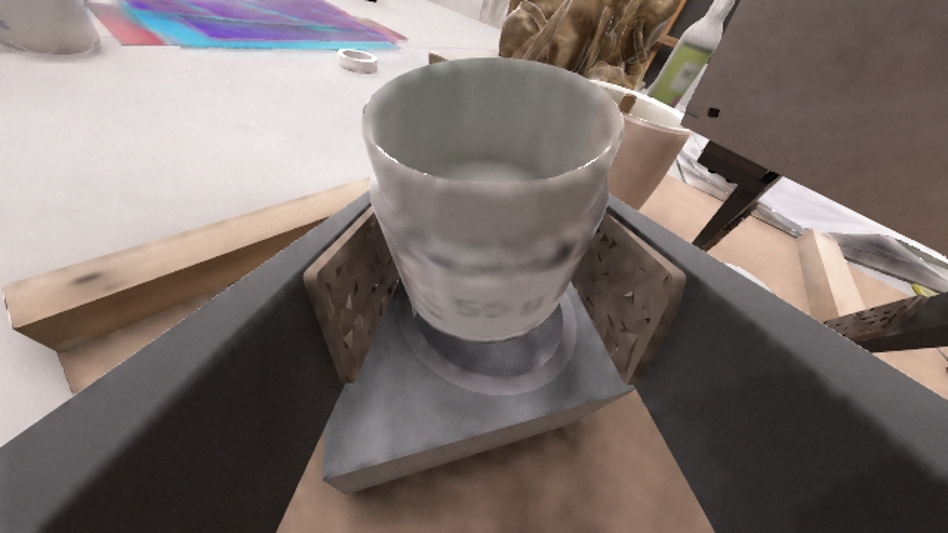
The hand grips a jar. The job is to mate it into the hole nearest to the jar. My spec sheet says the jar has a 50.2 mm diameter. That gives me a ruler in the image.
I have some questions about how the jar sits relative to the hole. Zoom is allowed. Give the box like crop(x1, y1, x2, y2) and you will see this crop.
crop(320, 0, 780, 460)
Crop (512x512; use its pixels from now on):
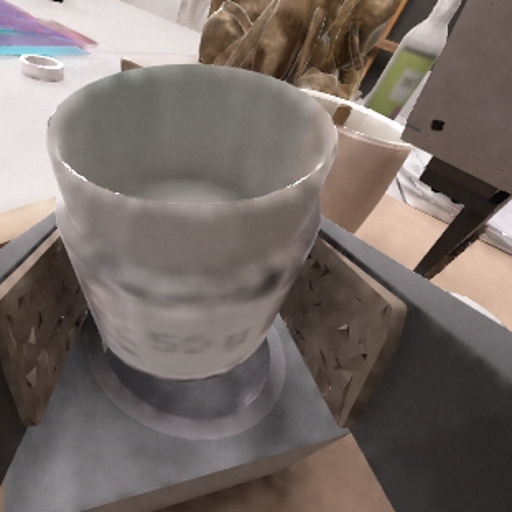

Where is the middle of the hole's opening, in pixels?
(189, 333)

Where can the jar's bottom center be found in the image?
(182, 299)

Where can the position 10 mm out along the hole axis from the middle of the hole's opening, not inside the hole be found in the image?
(198, 312)

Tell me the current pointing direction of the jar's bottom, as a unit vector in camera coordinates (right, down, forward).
[0.01, 0.58, 0.81]

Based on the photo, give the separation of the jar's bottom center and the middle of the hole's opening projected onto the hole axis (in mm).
10.1 mm

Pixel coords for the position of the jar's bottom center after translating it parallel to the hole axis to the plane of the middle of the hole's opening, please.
(174, 320)

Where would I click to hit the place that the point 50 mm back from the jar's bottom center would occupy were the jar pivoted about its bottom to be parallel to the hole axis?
(251, 112)

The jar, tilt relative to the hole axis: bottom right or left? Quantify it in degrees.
right, 9.7 deg

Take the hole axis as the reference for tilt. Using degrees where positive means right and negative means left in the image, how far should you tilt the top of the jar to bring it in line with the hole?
9.7°

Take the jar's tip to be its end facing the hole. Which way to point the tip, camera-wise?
Toward the camera.

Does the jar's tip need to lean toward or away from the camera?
It needs to lean toward the camera.

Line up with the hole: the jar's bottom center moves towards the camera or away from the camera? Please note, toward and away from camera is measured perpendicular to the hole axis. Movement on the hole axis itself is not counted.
towards

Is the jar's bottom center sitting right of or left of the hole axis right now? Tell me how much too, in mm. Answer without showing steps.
left, 5.7 mm

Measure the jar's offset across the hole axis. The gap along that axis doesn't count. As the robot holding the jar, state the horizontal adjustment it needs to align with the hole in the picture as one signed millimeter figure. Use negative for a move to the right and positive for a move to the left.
-5.7 mm

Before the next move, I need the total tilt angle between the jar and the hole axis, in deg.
14.5 deg
